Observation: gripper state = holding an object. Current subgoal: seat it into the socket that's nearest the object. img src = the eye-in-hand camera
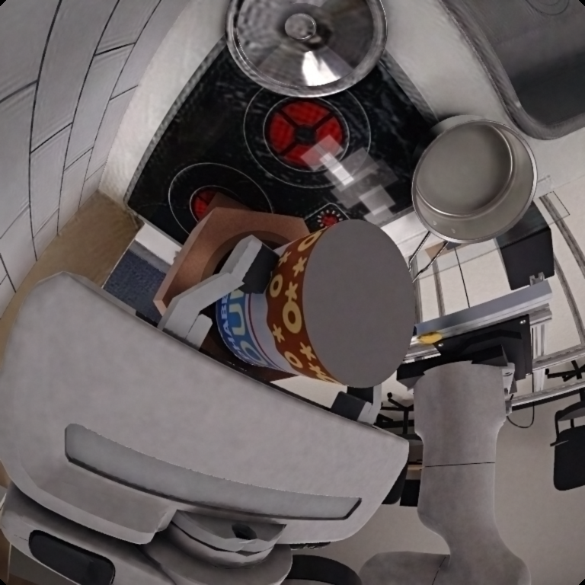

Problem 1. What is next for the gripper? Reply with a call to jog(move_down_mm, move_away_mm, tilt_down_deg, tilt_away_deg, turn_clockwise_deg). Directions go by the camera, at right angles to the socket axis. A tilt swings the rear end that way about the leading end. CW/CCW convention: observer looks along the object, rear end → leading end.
jog(-8.7, -0.6, 4, -1, 0)
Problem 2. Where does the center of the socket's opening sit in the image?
(264, 297)
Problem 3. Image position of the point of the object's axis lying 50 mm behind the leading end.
(321, 306)
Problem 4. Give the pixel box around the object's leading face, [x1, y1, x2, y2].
[215, 257, 311, 365]
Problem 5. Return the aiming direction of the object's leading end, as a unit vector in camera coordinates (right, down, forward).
[-0.56, 0.10, 0.83]
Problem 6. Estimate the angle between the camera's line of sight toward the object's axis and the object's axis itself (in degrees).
29°
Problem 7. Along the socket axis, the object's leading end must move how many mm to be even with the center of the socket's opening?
3 mm
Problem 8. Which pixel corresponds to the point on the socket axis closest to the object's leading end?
(267, 297)
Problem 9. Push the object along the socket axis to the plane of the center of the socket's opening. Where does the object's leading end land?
(265, 311)
